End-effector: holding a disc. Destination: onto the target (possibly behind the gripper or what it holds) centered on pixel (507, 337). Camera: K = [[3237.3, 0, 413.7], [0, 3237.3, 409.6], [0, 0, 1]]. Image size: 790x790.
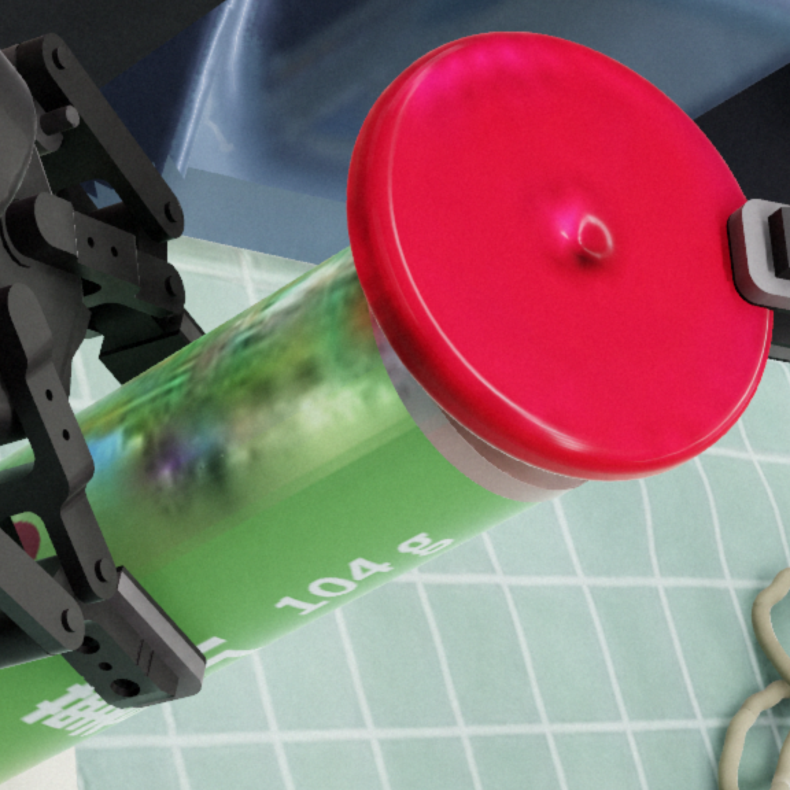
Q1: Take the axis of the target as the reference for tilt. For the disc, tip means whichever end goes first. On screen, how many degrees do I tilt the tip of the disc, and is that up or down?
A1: 6°, up
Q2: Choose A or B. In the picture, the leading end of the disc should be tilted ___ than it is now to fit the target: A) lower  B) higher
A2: B
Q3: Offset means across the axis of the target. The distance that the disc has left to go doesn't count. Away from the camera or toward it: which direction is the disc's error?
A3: Away from the camera.
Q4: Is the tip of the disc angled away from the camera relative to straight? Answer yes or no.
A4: yes
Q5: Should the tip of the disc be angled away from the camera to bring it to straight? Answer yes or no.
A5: no
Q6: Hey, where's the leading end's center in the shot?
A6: (550, 264)
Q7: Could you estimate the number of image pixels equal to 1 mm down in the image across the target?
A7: 4.9
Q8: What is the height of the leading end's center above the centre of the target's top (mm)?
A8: 14.5 mm
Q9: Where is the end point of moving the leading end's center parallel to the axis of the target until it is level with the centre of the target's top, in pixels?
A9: (499, 293)
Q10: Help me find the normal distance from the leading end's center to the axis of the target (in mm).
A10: 10.3 mm
